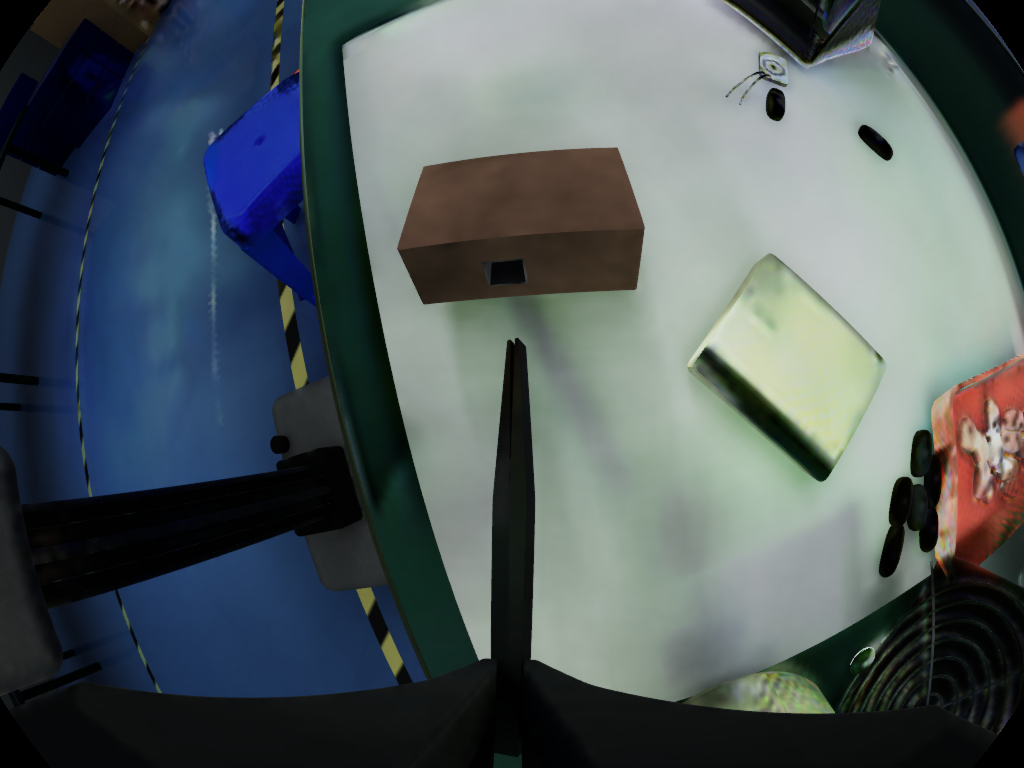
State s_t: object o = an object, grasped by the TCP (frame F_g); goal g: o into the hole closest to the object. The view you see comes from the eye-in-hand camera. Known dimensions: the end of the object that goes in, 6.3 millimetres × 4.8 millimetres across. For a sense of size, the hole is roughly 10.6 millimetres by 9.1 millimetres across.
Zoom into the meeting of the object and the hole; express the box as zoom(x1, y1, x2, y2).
zoom(330, 180, 610, 460)
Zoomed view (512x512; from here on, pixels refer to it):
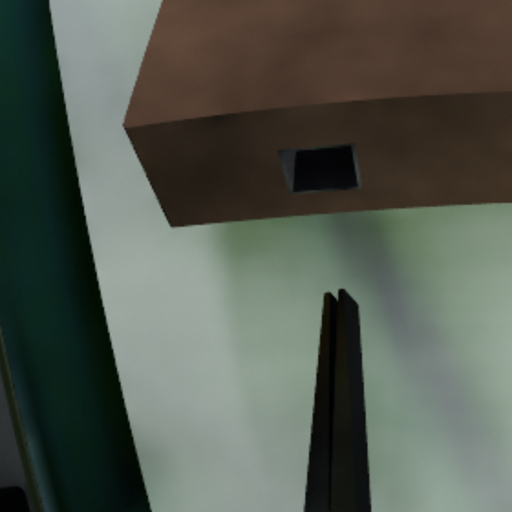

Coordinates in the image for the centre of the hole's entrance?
(320, 169)

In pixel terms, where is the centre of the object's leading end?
(341, 298)

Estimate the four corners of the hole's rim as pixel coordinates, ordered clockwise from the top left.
(282, 152), (351, 146), (358, 186), (292, 192)

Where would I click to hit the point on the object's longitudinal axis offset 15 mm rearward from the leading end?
(339, 405)

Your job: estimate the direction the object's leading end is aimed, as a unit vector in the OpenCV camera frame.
[0.02, -0.91, 0.41]

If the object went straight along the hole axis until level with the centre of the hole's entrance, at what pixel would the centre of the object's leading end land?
(344, 153)

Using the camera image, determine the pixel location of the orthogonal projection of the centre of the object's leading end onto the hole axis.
(315, 314)

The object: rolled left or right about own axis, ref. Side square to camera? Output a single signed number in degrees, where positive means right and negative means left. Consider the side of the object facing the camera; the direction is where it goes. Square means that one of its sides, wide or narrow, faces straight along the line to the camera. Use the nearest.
-24.8

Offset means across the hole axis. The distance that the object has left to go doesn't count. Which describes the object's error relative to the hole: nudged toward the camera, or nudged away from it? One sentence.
It's nudged toward the camera.

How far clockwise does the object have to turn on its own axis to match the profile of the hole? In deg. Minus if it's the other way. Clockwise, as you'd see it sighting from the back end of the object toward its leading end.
16.9

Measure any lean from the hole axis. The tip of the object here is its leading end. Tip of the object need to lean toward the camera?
No

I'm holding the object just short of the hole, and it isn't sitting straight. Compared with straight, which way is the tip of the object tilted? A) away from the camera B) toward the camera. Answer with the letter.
B

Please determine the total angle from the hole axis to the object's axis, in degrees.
5.2
